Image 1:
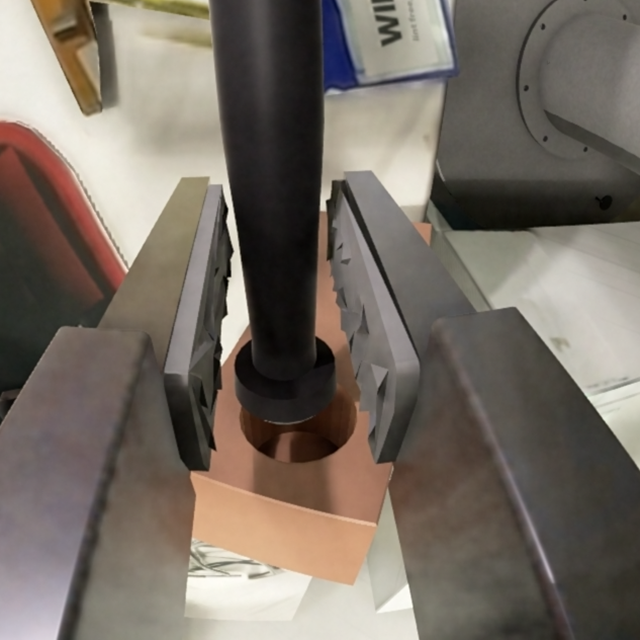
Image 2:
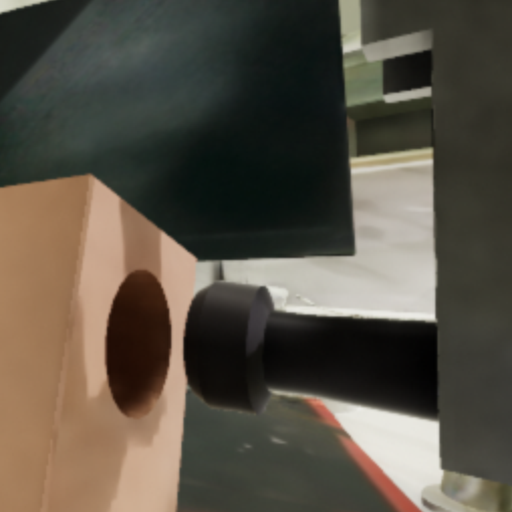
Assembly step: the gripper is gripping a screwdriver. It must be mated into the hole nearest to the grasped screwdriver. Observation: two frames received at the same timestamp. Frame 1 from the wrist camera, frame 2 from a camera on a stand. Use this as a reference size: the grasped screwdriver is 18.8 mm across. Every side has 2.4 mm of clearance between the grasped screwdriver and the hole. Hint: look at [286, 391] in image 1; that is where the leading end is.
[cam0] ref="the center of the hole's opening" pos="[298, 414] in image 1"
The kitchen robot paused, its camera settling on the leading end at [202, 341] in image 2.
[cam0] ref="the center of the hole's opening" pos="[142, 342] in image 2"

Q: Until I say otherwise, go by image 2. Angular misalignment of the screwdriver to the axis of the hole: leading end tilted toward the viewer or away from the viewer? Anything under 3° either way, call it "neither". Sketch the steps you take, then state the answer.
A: If it were straight, the screwdriver would be seen about 71° from end-on
It's seen about 72° from end-on
Its back end leans 72 - 71 = 1° away from the viewer, so its leading end points toward the viewer
=> neither
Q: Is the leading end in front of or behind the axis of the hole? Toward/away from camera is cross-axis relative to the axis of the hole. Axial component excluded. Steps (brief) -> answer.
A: Image 2: leading end at [202, 341], hole at [142, 342]
Image 1: leading end at [286, 391], hole at [298, 414]
Let g be the gap along the axis, d the offset away from image 2's camera, and s the offset downward in image 2
s ≈ -1.2 mm
In image 2 it looks 8.7 mm out along the axis: 0.91 g + 0.42 d = 8.7
In image 1 it looks -2.3 mm across the axis (right is positive): -0.98 d + 0.2 s = -2.3
Solving: g = 8.6 mm, d = 2.1 mm
=> Behind
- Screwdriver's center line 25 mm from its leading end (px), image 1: [280, 288]
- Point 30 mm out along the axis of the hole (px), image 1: [297, 304]
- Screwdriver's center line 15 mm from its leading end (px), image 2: [320, 356]
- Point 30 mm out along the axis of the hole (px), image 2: [381, 370]
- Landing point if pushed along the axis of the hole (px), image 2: [148, 335]
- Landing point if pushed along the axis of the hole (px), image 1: [286, 417]
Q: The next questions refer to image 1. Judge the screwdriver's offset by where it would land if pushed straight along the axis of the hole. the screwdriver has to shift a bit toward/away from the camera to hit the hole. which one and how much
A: away, 0.7 mm
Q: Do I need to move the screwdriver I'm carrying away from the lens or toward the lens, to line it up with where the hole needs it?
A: I need to move it away from the lens.
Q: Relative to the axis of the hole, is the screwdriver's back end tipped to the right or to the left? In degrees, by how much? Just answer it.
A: 1° left
